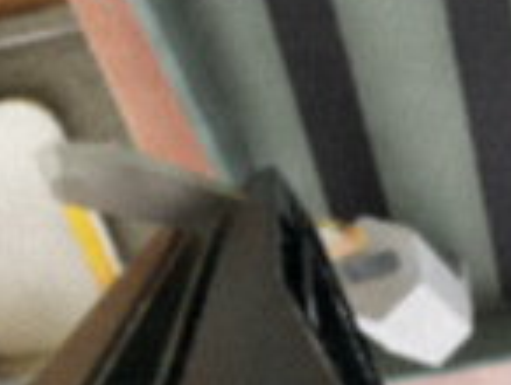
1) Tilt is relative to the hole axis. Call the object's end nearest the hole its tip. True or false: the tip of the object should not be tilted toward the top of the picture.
True
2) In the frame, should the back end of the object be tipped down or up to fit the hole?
up
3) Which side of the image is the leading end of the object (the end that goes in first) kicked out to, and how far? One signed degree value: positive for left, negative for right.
3°
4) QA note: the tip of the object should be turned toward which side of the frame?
Right
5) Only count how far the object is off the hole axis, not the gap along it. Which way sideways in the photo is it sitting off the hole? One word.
left
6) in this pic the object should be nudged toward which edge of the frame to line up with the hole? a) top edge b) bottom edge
b
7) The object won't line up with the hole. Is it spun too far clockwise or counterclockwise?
It's spun 7° too far counterclockwise.
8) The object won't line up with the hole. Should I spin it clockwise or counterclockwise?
Spin it 7° clockwise.
